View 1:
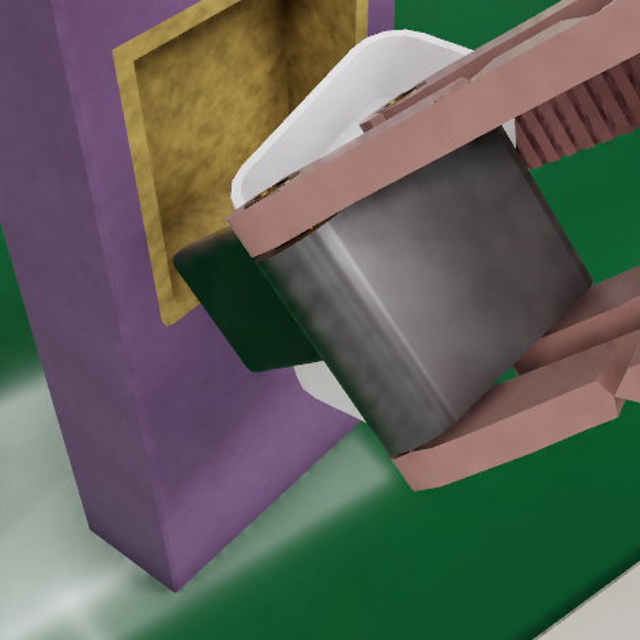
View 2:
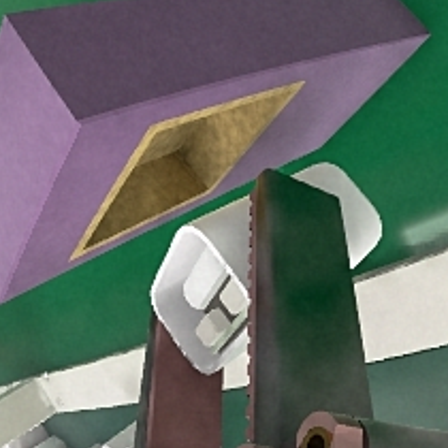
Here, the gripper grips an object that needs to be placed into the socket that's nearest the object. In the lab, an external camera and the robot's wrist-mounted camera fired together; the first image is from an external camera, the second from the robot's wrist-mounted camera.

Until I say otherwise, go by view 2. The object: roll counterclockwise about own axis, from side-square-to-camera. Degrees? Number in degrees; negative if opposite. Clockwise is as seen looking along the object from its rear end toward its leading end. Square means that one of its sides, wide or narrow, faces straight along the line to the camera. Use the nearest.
-35

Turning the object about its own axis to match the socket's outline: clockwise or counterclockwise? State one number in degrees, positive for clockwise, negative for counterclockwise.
10

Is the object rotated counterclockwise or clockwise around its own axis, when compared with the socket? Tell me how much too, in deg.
Counterclockwise, 10 degrees

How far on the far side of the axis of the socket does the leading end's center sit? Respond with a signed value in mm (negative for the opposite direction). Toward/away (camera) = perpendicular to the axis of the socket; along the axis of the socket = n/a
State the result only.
6.7

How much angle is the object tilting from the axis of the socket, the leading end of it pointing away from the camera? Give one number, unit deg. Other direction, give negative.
7

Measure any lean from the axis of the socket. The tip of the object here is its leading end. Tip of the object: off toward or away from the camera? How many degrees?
Away, 7°

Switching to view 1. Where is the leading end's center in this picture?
(326, 209)

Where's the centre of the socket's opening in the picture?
(262, 126)

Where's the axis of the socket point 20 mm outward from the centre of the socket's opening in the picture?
(355, 179)

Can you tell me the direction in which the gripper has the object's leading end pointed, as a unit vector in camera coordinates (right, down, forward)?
[-0.87, -0.39, 0.31]

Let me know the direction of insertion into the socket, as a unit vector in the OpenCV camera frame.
[-0.82, -0.49, 0.30]

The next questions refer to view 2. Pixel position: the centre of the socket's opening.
(188, 168)

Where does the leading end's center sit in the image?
(233, 225)

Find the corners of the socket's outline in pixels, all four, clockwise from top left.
(156, 132), (295, 88), (208, 191), (81, 250)

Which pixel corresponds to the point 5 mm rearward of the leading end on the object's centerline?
(244, 240)

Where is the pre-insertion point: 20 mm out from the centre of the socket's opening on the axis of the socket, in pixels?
(235, 230)

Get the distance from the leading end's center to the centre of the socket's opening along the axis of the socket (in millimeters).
17.7 mm

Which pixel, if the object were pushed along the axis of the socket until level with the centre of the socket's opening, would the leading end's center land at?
(193, 173)

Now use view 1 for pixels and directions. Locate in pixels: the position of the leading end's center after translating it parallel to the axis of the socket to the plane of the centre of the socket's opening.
(245, 162)
